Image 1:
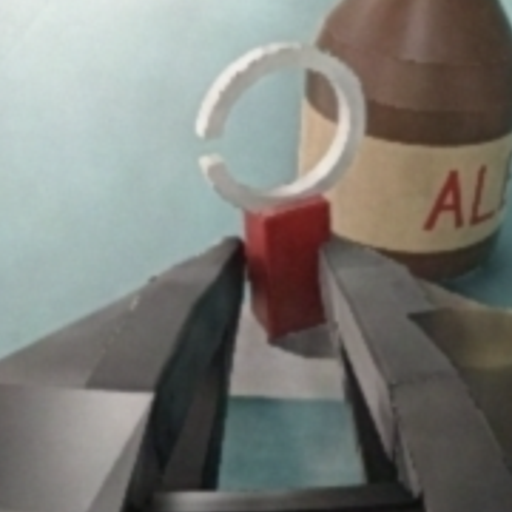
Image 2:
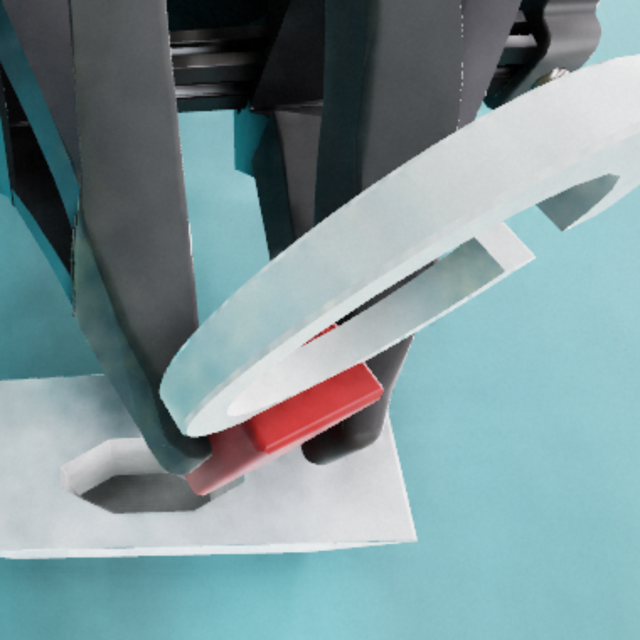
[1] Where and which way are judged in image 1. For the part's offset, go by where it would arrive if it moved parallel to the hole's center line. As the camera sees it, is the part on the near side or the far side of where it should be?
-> the near side
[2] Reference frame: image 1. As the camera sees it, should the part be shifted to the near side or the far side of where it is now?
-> the far side
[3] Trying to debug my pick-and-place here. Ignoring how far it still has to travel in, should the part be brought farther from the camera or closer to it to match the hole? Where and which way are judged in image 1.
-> Farther
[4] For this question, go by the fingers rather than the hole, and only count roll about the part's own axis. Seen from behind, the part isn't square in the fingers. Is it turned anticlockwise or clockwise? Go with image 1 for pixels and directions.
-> anticlockwise
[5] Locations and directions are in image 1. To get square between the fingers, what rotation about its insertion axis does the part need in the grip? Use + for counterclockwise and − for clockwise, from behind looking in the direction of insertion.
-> -24°
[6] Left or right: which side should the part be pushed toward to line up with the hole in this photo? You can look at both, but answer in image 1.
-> right
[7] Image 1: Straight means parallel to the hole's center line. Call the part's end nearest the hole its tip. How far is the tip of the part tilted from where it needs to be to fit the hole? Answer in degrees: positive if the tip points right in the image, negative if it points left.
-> +5°
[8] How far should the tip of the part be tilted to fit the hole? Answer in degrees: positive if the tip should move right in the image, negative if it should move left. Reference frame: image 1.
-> -5°
